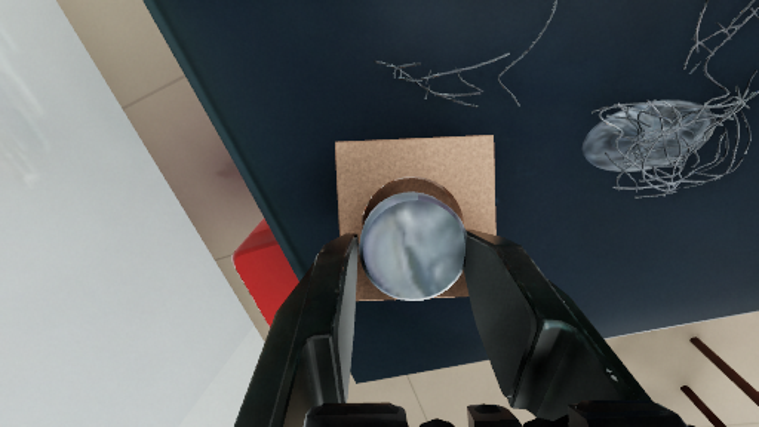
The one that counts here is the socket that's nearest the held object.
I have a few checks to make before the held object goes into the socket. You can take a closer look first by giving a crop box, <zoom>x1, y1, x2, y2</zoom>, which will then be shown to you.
<zoom>300, 130, 510, 340</zoom>
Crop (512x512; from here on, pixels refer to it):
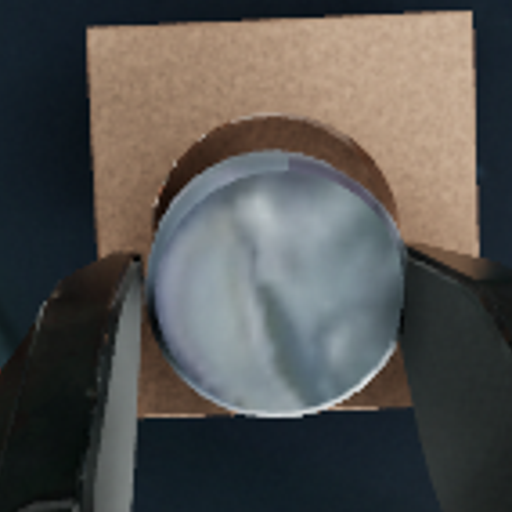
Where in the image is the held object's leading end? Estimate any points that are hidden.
[269, 269]
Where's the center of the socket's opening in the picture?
[275, 239]
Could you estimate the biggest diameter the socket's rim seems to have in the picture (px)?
253 px
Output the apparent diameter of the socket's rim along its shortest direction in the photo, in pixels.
249 px
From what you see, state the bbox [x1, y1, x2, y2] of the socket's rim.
[150, 113, 400, 363]
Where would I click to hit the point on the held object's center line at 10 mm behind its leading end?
[276, 288]
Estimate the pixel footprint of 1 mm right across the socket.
6.2
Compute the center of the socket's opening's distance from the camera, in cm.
11.6 cm
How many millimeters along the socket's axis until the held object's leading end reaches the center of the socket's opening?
Hard to tell when looking along the axis: probably 0 to 10 mm. A look from the side would help.
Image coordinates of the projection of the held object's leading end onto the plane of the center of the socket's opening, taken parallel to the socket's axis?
[266, 265]
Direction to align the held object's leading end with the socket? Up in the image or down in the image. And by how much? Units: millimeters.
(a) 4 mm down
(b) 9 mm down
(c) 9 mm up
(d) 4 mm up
d
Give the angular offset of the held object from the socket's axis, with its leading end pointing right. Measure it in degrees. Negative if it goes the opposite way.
0
